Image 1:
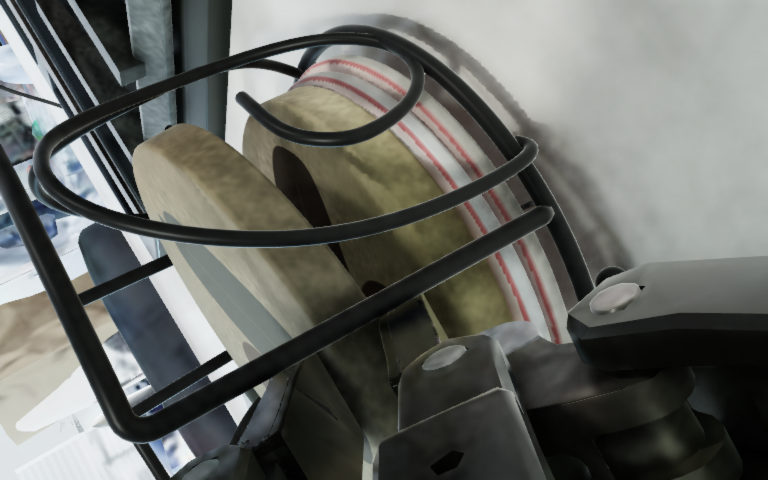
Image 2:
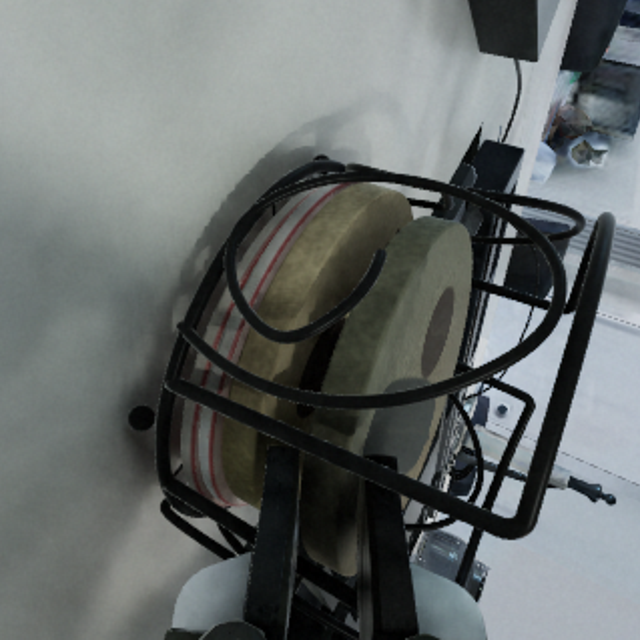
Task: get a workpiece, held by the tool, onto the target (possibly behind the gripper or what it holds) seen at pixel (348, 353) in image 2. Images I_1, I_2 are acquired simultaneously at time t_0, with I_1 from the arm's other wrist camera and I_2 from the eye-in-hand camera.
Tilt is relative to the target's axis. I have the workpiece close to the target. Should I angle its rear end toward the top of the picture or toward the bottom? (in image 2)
Bottom

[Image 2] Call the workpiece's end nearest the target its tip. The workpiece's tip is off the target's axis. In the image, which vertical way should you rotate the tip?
Up

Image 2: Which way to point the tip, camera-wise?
Toward the camera.

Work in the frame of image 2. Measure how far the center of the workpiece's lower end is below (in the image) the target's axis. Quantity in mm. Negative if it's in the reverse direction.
4.2

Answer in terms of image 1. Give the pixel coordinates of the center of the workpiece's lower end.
[299, 323]

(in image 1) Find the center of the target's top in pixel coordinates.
[351, 304]

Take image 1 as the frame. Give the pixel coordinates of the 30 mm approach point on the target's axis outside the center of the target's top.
[237, 372]

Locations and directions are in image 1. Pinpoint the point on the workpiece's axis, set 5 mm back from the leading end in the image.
[280, 336]

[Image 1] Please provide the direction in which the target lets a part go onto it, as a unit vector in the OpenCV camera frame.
[0.80, -0.45, 0.39]

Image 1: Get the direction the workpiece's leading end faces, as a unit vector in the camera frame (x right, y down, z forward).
[0.76, -0.53, 0.37]

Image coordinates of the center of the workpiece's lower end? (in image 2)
[386, 385]

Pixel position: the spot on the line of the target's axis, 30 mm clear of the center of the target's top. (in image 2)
[445, 394]

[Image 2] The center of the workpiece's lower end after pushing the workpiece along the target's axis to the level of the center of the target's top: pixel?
[343, 366]

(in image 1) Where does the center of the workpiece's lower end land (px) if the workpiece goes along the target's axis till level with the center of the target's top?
[350, 293]

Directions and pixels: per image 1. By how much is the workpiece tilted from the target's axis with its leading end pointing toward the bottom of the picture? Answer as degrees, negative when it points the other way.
-5
